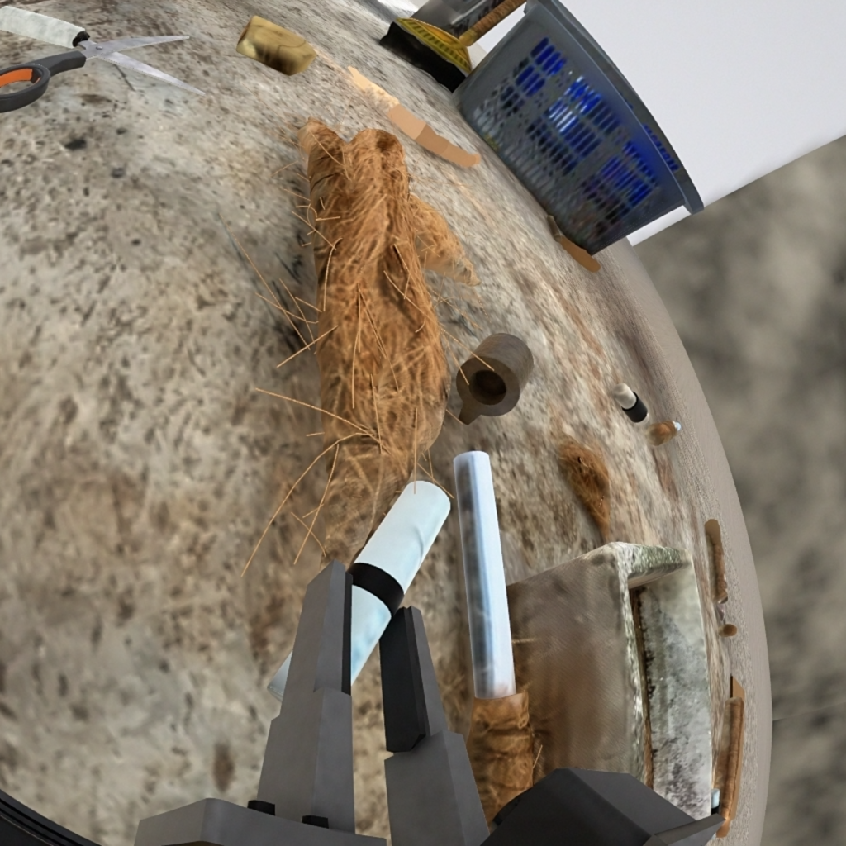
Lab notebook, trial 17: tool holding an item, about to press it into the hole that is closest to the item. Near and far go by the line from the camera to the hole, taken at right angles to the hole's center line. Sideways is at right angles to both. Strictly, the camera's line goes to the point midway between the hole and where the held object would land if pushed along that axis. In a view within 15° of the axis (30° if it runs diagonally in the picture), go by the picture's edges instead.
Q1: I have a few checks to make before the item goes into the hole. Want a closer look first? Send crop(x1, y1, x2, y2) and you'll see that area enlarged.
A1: crop(260, 260, 700, 700)
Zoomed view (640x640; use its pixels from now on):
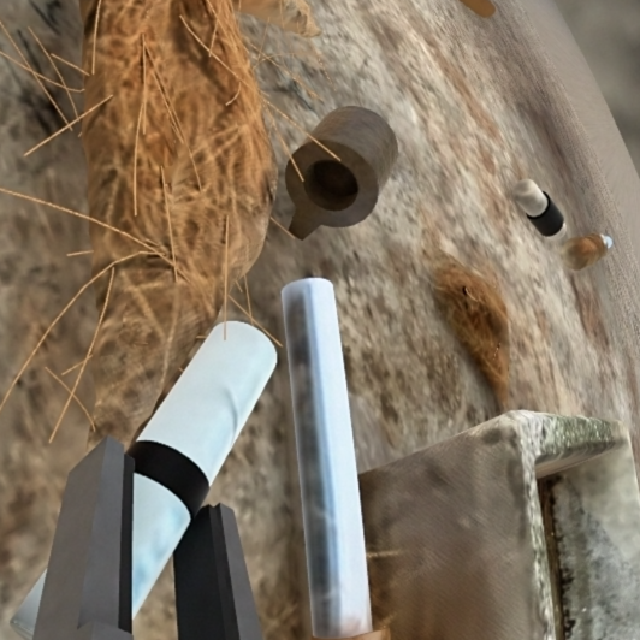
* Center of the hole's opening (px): [330, 185]
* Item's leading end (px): [243, 348]
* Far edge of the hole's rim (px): [317, 206]
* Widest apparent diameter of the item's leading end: 73 px
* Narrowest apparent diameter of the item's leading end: 48 px
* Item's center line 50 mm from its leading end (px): [151, 497]
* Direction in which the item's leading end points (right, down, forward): [0.39, -0.51, 0.77]
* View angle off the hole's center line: 32°
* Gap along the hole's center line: 86.5 mm
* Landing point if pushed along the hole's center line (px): [338, 196]
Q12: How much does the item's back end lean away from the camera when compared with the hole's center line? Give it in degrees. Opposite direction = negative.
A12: -1
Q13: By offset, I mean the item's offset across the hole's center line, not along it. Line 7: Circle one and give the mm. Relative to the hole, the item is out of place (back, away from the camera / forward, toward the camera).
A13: Back, away from the camera, 2.0 mm
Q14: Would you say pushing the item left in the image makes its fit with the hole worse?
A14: No
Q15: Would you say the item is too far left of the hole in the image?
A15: No
